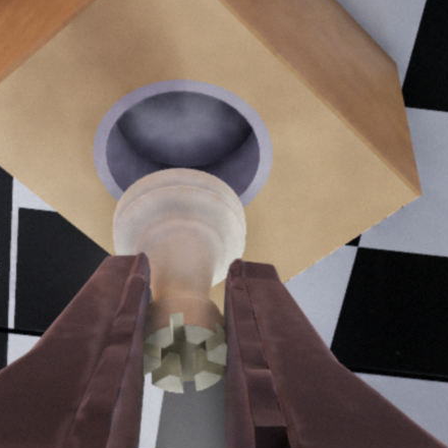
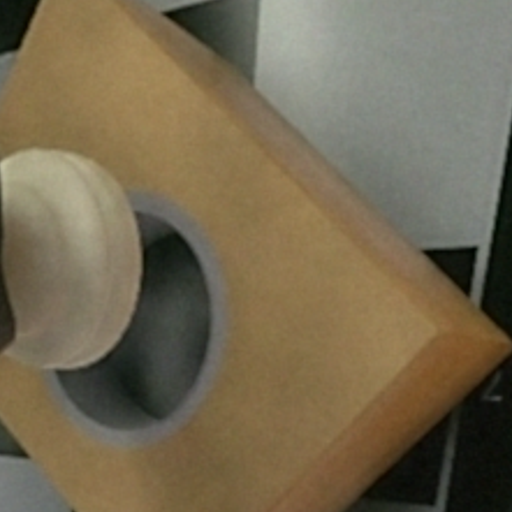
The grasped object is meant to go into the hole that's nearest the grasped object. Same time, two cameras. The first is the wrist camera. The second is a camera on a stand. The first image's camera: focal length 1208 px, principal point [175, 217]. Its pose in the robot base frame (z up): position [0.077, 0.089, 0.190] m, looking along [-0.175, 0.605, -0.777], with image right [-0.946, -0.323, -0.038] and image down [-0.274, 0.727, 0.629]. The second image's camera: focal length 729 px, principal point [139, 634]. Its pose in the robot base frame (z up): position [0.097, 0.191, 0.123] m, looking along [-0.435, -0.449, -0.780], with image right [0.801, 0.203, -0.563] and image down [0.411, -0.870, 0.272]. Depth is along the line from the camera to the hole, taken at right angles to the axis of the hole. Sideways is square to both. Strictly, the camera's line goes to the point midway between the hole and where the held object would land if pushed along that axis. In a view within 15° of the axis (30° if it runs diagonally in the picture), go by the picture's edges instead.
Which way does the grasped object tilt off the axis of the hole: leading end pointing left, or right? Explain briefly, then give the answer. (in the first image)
Leading end at [179, 221]
20 mm back along its center line: [182, 318]
If it were straight, that would be at [173, 323]
The difference has a component of 8.5 px right
At about 8.13 px/mm, that's 8.5 / 8.13 = 1.0 mm
Its back end leans asin(1.0 / 20) = 3° that way, so its leading end points left
=> Left

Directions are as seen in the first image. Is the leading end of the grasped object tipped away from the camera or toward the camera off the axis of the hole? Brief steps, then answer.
If it were straight, the grasped object would be seen about 39° from end-on
It's seen about 37° from end-on
Its back end leans 39 - 37 = 2° toward the camera, so its leading end points away from the camera
=> Away

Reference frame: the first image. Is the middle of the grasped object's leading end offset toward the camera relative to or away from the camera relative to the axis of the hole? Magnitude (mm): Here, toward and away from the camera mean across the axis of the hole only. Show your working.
The first image: leading end at [179, 221], hole at [182, 155]
The second image: leading end at [67, 267], hole at [122, 326]
Let g be the gap along the axis, d the offset away from the first image's camera, and s the offset to the right in the first image
s ≈ 0.0 mm
In the first image it looks 8.9 mm out along the axis: 0.59 g + 0.81 d = 8.9
In the second image it looks -4.6 mm across the axis (down is positive): -0.99 d + 0.15 s = -4.6
Solving: g = 8.7 mm, d = 4.6 mm
=> Away, 4.6 mm

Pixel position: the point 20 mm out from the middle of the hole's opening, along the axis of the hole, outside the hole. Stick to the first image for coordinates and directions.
[177, 249]

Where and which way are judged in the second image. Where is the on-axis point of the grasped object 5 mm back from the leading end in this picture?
[30, 263]

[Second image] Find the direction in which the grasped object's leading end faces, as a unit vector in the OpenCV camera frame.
[0.60, -0.31, 0.74]

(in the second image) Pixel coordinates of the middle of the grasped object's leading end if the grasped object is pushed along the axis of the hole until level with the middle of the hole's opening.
[120, 277]

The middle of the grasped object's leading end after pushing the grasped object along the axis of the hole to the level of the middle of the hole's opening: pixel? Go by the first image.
[181, 182]
